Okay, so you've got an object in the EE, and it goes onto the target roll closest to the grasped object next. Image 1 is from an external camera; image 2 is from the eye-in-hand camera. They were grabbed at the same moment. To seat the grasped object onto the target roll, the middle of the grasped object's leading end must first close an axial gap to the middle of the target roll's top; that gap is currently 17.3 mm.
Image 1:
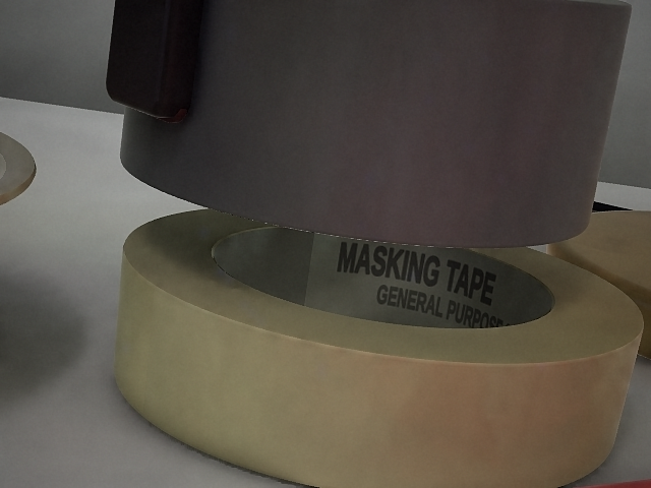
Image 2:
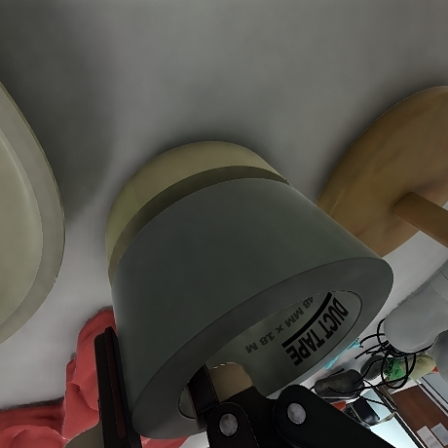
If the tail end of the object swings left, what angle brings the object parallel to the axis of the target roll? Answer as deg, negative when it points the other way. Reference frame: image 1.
0

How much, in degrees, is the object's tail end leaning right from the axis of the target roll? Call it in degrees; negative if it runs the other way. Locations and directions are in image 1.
0

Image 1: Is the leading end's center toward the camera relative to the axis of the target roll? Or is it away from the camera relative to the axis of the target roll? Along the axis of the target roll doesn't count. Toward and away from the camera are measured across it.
away

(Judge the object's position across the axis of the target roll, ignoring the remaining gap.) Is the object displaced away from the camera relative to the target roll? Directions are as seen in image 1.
Yes
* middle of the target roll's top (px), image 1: (383, 269)
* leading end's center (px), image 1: (354, 183)
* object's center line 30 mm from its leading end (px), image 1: (374, 48)
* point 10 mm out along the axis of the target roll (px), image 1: (389, 225)
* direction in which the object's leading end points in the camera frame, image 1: [-0.14, 0.96, 0.25]
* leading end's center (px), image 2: (225, 273)
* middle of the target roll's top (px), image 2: (218, 260)
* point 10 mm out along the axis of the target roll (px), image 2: (225, 273)
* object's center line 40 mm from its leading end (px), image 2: (267, 346)
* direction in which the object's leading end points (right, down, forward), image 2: [-0.41, -0.60, 0.68]
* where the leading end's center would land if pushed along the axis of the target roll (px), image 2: (212, 250)
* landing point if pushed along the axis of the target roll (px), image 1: (344, 258)

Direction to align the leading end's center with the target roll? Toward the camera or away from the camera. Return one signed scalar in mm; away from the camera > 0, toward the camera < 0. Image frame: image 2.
9.8

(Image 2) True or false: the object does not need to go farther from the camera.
False
